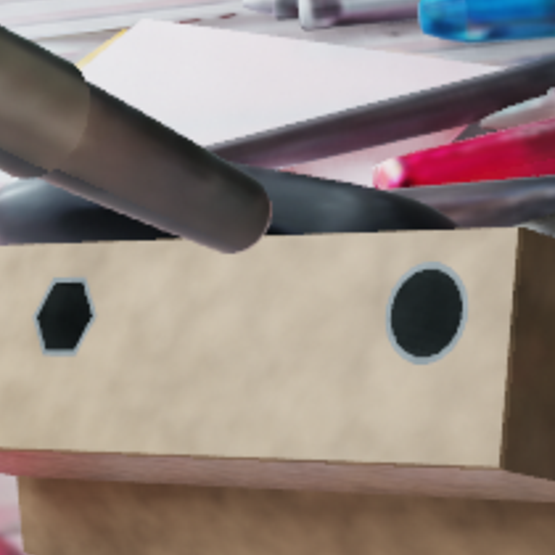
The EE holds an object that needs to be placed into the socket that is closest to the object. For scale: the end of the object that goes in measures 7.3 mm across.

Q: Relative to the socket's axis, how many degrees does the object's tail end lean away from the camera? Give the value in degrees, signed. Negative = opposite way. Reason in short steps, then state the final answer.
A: Leading end at [245, 219]
20 mm back along its center line: [90, 143]
If it were straight, that would be at [72, 166]
The difference has a component of 9.1 px closer to the camera
At about 9.21 px/mm, that's 9.1 / 9.21 = 1.0 mm
Its tail end leans asin(1.0 / 20) = 3° that way, so its leading end points farther from the camera
So: -3

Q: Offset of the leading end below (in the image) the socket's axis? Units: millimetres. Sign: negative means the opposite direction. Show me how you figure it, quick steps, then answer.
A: Leading end at [245, 219], socket at [426, 312]
Gap along the axis ≈ 26.1 mm
Pushed straight in, it lands at [434, 277]
Its miss has a component of 36.7 px up in the image
Scale that way ≈ 11.3 px/mm
Offset = 36.7 / 11.3 = 3.2 mm
So: -3.2

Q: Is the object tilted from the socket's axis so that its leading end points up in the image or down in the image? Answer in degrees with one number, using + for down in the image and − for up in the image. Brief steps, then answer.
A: Leading end at [245, 219]
20 mm back along its center line: [90, 143]
If it were straight, that would be at [72, 166]
The difference has a component of 27.9 px up in the image
At about 13.48 px/mm, that's 27.9 / 13.48 = 2.1 mm
Its tail end leans asin(2.1 / 20) = 6° that way, so its leading end points down in the image
So: 6

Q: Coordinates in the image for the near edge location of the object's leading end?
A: [275, 228]

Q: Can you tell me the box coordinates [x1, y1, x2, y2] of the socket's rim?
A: [390, 268, 462, 357]

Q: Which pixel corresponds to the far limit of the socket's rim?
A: [392, 302]

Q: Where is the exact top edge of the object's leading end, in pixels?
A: [259, 181]

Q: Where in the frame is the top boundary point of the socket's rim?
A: [438, 269]

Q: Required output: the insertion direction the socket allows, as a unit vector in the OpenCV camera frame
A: [0.60, 0.29, 0.75]

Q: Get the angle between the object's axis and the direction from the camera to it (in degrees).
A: 40

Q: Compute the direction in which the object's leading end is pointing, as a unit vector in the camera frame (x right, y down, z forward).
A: [0.53, 0.38, 0.76]
